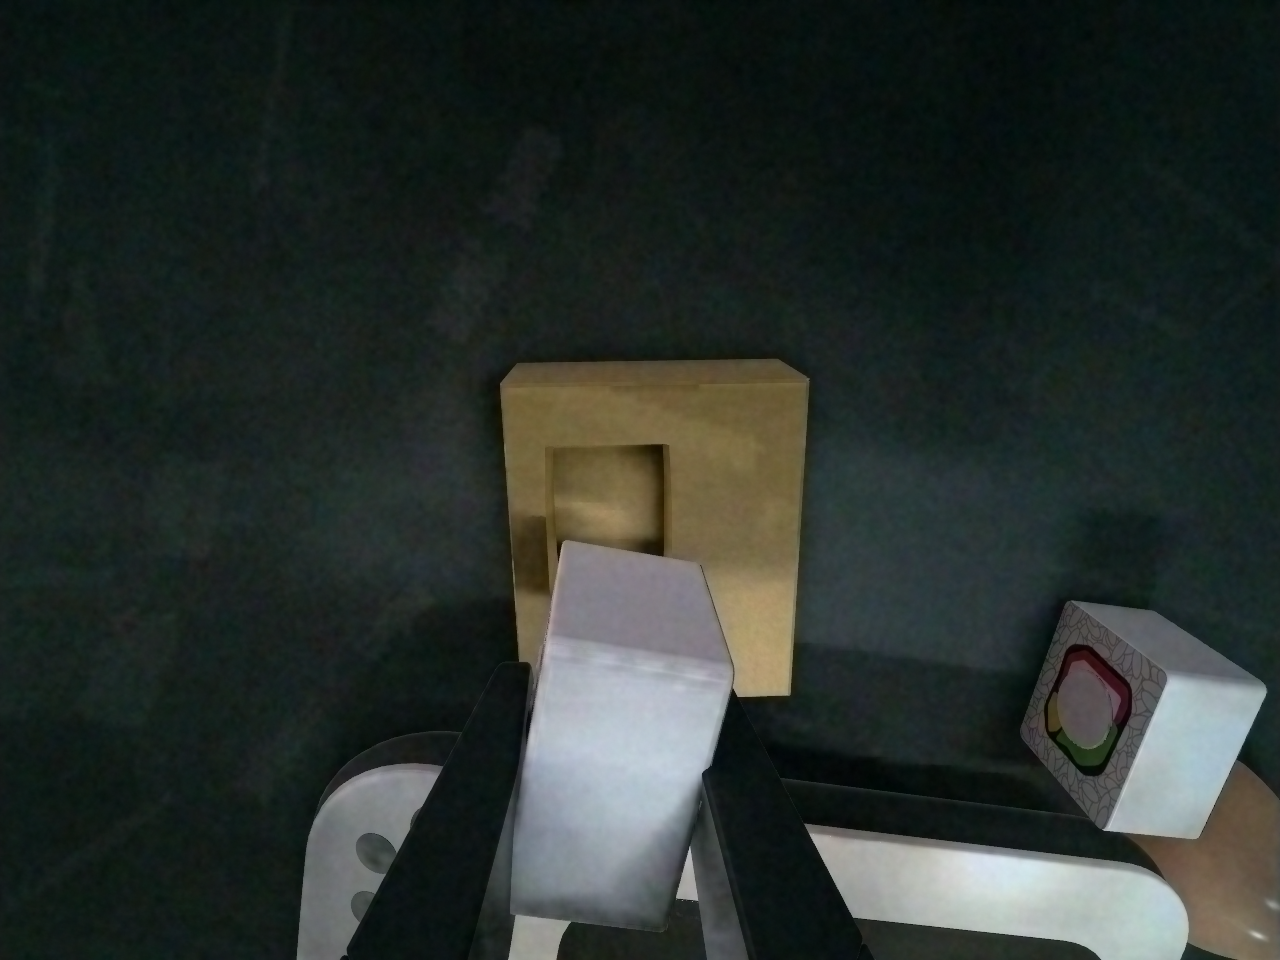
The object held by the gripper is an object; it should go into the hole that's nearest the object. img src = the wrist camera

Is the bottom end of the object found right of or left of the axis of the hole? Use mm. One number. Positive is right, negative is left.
-0.2
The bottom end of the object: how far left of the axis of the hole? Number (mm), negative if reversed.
0.2
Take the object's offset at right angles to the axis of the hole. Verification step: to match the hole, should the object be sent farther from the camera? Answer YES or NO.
NO
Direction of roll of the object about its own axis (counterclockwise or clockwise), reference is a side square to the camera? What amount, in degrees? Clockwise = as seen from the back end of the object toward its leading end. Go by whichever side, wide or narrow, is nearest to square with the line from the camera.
clockwise, 11.3 degrees
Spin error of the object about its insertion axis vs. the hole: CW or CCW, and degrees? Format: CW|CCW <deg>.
CW 12.2
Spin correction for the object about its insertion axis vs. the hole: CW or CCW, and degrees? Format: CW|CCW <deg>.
CCW 12.2
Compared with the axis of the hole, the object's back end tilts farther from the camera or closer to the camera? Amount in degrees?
closer, 1.3 degrees
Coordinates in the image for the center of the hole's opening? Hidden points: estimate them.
[609, 547]
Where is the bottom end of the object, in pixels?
[608, 657]
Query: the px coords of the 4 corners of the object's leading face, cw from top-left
[563, 535], [699, 559], [649, 767], [523, 748]
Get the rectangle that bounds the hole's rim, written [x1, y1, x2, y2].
[542, 443, 672, 642]
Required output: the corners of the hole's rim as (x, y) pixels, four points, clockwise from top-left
[542, 446], [672, 443], [671, 639], [552, 642]
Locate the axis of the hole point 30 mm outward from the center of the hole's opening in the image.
[610, 633]
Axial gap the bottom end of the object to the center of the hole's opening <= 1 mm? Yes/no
no
